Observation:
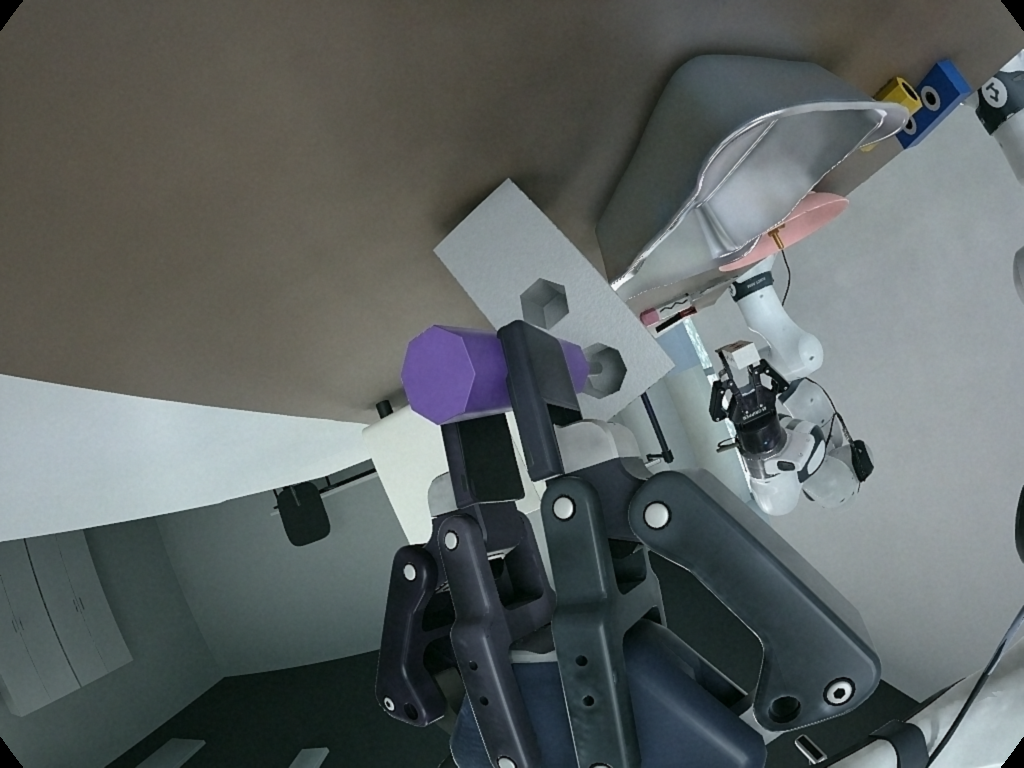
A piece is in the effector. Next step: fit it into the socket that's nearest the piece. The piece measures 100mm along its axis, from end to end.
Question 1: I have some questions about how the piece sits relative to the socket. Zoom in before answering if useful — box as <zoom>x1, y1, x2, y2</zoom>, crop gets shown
<zoom>540, 310, 650, 420</zoom>
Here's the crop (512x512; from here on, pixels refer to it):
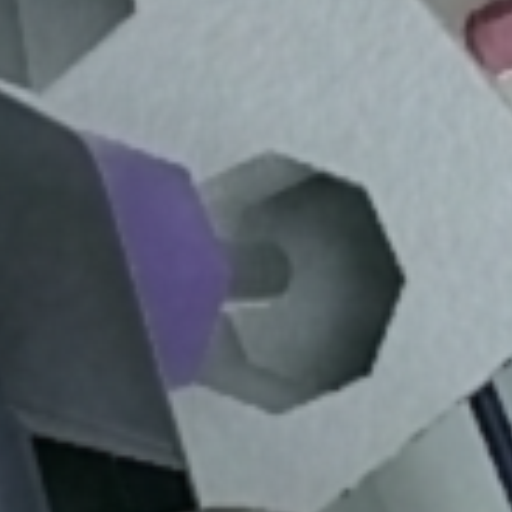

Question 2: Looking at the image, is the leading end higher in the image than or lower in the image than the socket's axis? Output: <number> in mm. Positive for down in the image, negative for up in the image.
-1.0

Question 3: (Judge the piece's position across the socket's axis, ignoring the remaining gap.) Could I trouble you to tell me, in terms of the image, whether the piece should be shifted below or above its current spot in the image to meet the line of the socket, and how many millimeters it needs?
Below, 1.0 mm
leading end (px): [262, 272]
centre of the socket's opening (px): [274, 283]
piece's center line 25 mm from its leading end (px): [154, 276]
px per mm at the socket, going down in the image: 11.0
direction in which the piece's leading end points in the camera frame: [0.52, -0.05, 0.85]
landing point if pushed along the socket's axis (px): [268, 272]
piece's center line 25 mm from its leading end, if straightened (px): [216, 270]
